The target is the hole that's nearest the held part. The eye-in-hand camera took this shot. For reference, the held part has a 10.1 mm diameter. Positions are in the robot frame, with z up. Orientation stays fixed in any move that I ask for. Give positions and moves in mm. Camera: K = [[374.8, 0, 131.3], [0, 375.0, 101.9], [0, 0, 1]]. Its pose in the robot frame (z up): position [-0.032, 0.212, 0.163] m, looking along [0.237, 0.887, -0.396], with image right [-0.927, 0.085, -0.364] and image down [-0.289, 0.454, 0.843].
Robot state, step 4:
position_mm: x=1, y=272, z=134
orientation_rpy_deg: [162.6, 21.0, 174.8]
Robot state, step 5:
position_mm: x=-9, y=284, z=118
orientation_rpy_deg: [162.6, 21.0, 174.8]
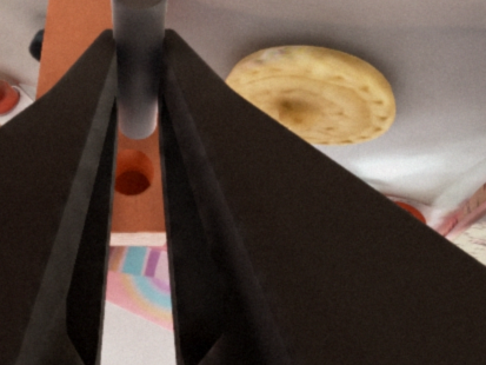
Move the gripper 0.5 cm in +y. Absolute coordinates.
x=-9, y=289, z=118
